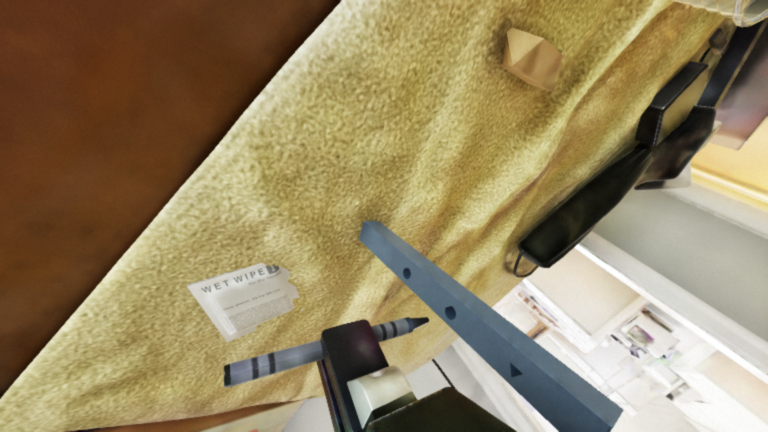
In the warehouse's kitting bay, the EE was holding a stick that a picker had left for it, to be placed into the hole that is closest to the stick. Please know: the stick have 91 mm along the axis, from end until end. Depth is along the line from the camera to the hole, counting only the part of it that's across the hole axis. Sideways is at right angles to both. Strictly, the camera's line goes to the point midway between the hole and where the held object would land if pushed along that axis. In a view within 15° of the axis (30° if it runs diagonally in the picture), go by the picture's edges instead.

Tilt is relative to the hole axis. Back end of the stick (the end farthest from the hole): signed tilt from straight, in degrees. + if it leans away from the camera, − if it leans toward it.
8°
